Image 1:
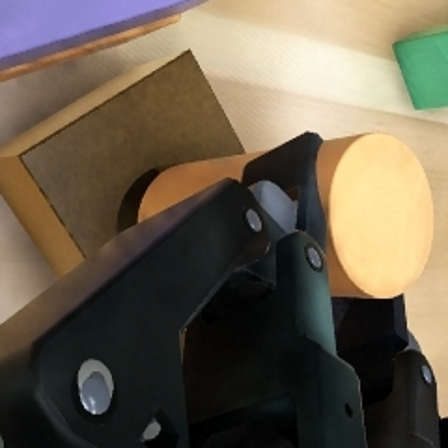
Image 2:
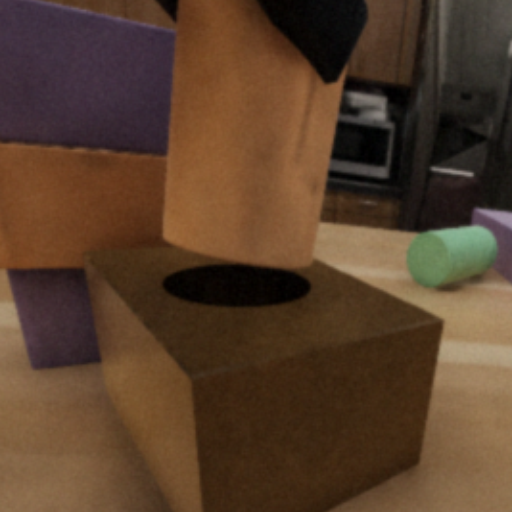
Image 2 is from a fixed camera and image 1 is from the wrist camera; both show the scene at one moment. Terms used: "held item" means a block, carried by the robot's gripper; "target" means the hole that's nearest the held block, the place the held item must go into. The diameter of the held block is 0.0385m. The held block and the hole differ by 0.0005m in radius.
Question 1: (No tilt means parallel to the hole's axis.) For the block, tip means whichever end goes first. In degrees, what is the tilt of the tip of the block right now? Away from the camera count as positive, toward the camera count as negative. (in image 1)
-7°
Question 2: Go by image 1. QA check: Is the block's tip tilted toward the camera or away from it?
The tip is tilted 7° toward the camera.
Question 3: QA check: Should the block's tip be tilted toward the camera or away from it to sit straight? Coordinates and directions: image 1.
The tip should be tilted 7° away from the camera.
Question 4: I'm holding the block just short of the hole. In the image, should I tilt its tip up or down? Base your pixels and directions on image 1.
Up
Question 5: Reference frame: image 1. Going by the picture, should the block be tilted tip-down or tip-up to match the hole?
tip-up
